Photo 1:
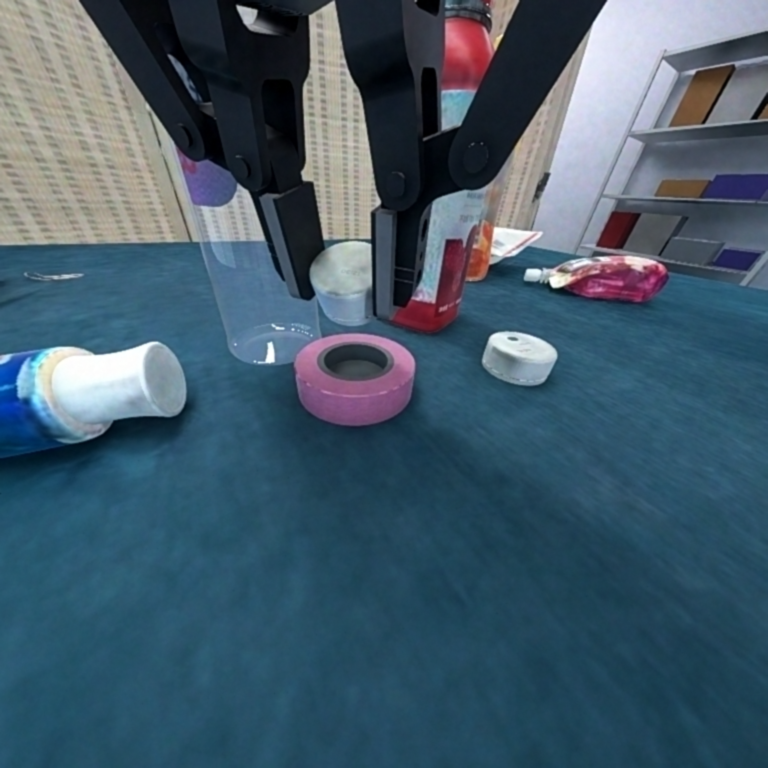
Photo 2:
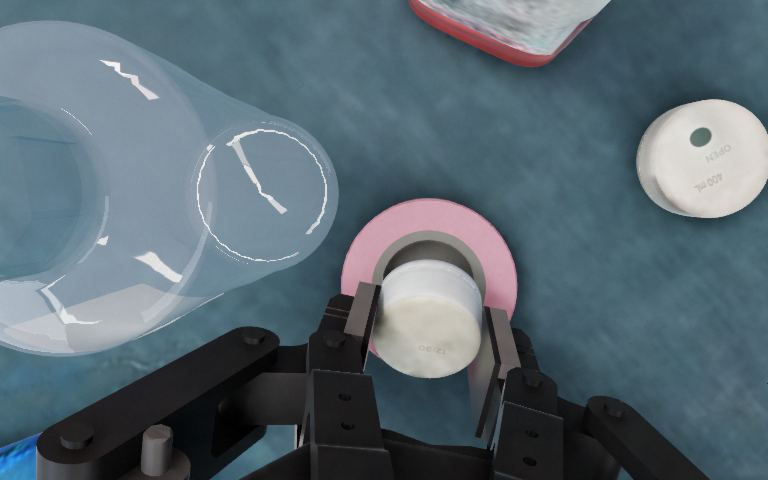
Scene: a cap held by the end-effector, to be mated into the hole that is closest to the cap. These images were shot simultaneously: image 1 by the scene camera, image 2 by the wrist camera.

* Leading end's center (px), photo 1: (356, 298)
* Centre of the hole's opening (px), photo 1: (356, 359)
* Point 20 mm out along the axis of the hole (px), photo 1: (356, 322)
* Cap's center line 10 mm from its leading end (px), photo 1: (351, 281)
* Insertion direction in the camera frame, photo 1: [-0.06, 0.81, 0.59]
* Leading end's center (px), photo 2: (429, 300)
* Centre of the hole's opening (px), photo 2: (428, 287)
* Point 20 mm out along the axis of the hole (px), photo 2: (429, 296)
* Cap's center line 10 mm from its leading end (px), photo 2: (427, 322)
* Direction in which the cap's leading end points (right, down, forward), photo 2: [0.11, -0.55, 0.83]
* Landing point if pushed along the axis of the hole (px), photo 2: (428, 285)
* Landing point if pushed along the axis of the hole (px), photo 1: (356, 358)

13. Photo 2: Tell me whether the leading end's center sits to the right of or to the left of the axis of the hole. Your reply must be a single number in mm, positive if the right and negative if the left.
-0.1

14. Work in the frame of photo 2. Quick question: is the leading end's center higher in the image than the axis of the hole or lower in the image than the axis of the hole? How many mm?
0.5 mm higher

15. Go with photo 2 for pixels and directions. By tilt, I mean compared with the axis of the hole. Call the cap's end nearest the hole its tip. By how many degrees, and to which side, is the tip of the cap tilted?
4° to the right

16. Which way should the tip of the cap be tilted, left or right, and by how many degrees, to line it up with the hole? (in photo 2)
Left, 4 degrees

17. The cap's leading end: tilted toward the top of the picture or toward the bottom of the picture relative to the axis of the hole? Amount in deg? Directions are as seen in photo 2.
29° up

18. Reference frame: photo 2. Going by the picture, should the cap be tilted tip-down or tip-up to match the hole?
tip-down
